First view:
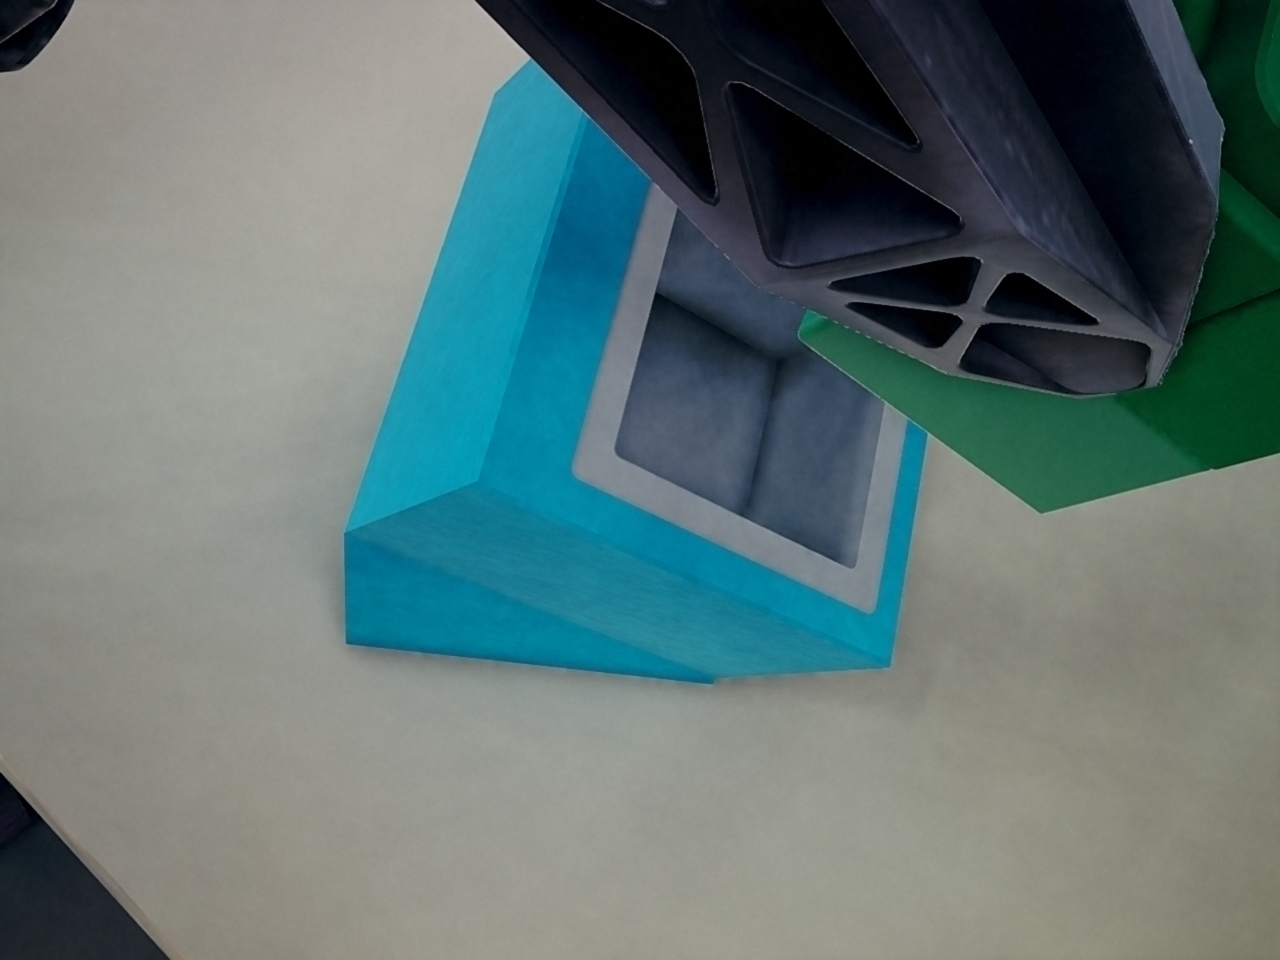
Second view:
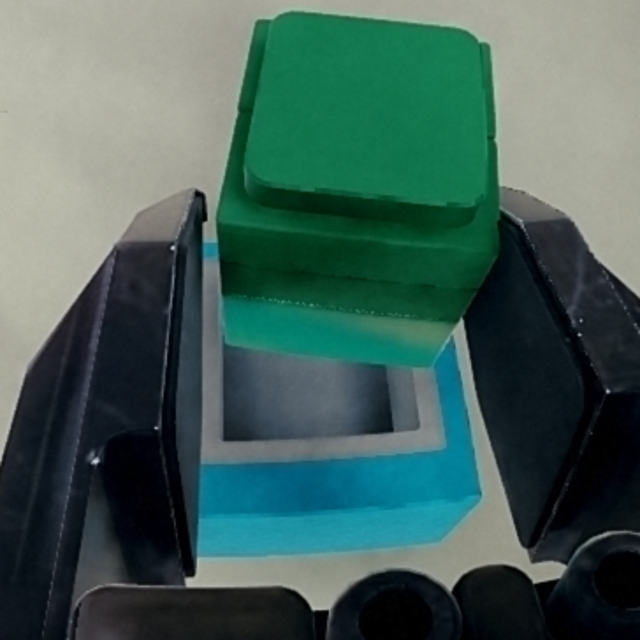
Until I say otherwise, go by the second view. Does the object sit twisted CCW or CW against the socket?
It sits twisted 11° CW.
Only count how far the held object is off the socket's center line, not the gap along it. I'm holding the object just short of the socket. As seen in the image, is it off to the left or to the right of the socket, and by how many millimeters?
To the right, 2 mm
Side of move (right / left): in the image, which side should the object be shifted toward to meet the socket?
Left
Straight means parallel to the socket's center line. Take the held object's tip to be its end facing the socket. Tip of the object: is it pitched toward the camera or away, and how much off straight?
Away, 7°
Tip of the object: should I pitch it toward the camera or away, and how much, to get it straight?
Toward, 7°
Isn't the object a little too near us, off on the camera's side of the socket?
Yes
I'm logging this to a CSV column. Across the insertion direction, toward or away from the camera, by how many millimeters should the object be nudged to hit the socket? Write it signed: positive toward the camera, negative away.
-2
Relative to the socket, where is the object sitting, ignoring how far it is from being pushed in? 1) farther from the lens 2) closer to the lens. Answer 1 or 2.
2
